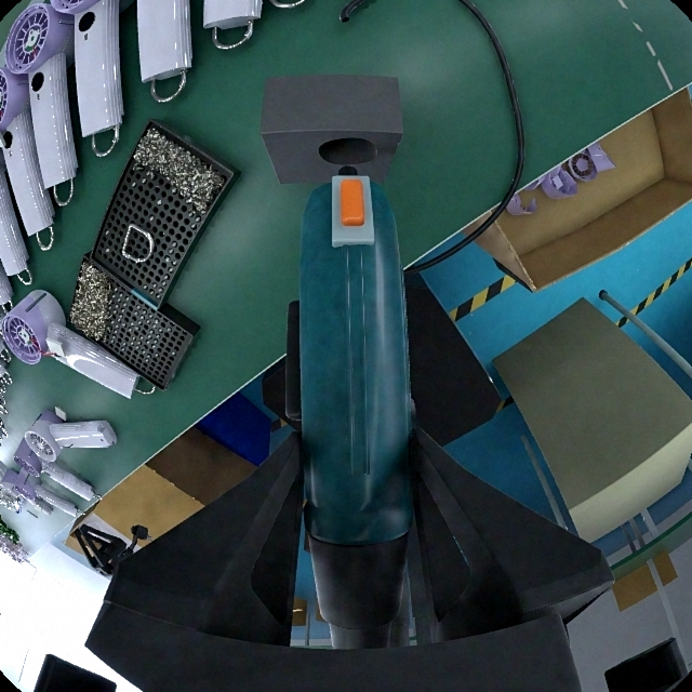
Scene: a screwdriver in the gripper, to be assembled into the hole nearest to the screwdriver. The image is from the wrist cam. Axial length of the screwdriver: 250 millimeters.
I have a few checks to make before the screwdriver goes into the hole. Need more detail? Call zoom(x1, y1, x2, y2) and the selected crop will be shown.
zoom(190, 110, 460, 380)
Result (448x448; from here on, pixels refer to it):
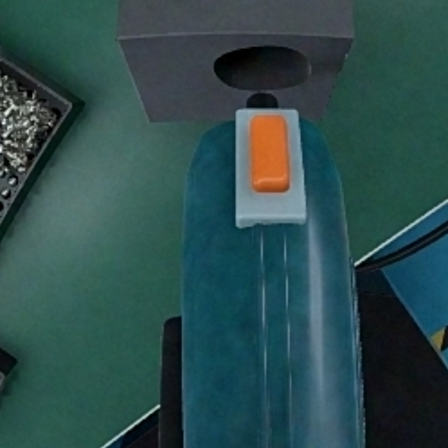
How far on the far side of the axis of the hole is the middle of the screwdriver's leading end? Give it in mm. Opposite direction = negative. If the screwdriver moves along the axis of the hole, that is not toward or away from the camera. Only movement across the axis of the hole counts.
1.7
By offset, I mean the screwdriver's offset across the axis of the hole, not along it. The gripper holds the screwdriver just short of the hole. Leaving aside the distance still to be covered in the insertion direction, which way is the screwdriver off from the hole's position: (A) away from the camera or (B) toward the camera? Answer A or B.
A
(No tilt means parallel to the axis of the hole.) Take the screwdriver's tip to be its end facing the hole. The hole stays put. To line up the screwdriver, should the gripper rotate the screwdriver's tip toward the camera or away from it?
Rotate the tip 20° toward the camera.
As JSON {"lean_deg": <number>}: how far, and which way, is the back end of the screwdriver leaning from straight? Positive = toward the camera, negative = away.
{"lean_deg": 20}
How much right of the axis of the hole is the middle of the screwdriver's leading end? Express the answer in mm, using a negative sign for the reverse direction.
-0.4
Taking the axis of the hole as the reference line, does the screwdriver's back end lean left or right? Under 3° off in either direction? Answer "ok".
ok
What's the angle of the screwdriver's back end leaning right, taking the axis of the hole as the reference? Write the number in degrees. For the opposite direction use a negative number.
1
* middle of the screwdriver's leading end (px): (262, 102)
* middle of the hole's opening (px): (262, 70)
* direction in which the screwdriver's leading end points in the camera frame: [-0.02, -0.96, 0.27]
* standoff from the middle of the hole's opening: 10.1 mm
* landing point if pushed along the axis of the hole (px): (261, 72)
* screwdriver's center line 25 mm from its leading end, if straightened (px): (263, 184)
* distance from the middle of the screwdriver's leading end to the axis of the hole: 1.8 mm
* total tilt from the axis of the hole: 20°
